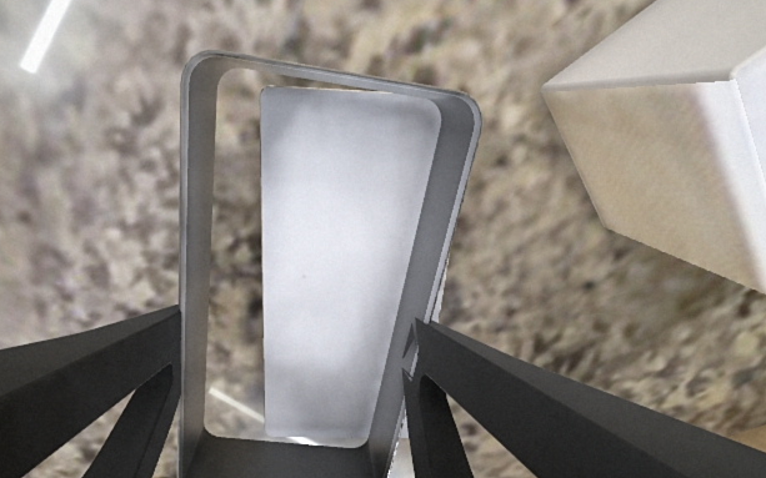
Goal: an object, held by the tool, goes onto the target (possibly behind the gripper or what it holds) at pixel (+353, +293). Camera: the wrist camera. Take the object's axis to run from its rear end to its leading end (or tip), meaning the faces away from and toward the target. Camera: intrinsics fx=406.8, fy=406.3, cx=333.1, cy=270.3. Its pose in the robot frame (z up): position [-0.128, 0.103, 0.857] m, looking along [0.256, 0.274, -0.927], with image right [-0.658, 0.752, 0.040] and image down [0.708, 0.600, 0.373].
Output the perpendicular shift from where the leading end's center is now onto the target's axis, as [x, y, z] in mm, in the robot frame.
[-7.3, 10.6, 0.0]

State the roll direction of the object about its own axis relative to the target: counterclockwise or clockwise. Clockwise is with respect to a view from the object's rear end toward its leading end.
Clockwise

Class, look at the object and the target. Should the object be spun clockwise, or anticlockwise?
anticlockwise

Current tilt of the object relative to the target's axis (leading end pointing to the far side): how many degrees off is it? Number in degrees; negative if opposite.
0

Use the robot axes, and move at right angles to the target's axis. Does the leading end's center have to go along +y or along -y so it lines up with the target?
+y

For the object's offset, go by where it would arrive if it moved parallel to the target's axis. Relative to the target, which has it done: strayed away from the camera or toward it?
toward

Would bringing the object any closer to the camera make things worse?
Yes

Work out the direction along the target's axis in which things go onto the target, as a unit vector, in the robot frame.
[0.00, 0.00, -1.00]

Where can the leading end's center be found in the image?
[306, 293]

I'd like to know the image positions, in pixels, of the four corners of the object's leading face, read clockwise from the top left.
[214, 59], [450, 98], [367, 450], [200, 436]

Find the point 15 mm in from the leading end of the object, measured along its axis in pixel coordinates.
[304, 321]

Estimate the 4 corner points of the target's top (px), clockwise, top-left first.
[258, 82], [478, 96], [419, 439], [262, 437]

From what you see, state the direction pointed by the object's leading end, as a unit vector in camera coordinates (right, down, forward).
[-0.04, -0.37, 0.93]

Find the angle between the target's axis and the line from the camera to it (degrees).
26°

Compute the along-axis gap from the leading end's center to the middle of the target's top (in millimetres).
3 mm

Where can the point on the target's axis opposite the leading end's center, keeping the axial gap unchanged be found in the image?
[354, 297]

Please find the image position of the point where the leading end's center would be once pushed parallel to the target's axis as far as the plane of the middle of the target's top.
[306, 289]
